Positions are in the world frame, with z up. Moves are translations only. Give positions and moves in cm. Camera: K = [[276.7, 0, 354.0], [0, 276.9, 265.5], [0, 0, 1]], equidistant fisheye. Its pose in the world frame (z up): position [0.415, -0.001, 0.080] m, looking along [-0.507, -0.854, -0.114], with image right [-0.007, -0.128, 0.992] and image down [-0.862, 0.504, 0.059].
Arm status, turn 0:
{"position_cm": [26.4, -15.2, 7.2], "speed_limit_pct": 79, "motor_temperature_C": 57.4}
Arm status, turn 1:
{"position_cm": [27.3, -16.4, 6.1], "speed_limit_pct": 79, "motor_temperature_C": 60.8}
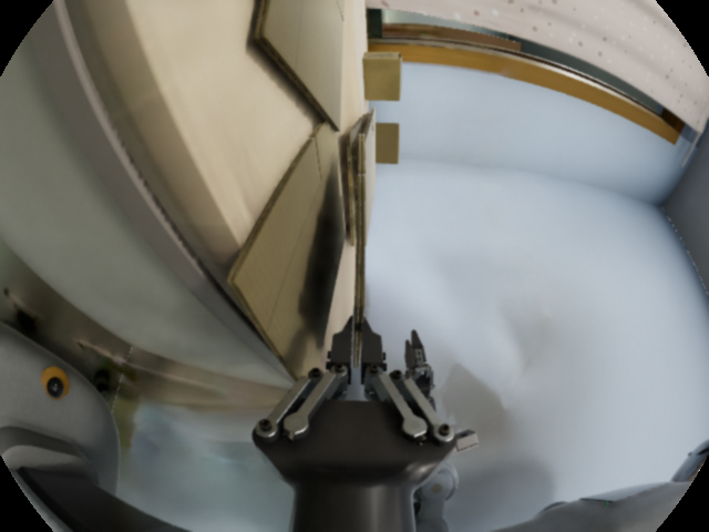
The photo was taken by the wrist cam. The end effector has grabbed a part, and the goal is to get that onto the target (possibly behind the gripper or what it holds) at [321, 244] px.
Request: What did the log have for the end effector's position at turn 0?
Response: [26.4, -15.2, 7.2]

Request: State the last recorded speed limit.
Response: 79%
